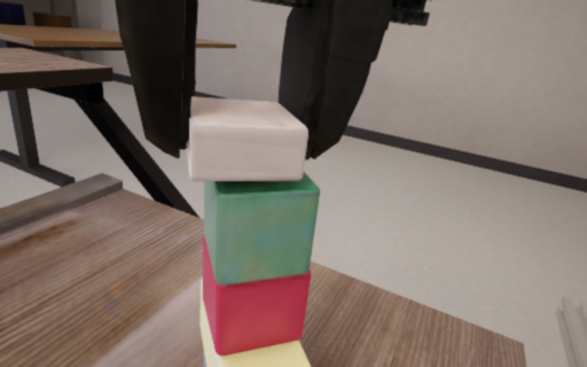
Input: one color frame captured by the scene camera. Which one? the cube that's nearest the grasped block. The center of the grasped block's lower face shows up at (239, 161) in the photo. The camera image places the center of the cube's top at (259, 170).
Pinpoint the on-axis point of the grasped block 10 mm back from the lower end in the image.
(241, 128)
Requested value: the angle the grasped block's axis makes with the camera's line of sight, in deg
69°
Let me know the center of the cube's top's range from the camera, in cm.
11.1 cm
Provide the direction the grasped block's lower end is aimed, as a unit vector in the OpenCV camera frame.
[-0.12, 0.91, 0.39]
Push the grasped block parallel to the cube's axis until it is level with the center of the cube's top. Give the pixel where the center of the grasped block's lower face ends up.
(238, 171)
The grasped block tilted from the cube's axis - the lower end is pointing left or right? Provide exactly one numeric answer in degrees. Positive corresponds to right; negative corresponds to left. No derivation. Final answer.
-1
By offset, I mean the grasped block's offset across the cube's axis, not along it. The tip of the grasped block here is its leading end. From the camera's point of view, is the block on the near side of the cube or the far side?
The near side.
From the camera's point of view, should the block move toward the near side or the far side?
Toward the far side.
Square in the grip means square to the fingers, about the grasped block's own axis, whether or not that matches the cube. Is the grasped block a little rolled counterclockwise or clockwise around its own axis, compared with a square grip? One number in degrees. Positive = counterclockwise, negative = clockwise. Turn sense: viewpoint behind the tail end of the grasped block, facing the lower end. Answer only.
-1
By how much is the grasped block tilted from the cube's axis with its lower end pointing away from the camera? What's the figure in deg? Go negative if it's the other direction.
0
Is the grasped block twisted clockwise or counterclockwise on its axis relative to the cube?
clockwise
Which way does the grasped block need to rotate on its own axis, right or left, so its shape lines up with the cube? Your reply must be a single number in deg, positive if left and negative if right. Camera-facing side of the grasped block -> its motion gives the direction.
-2
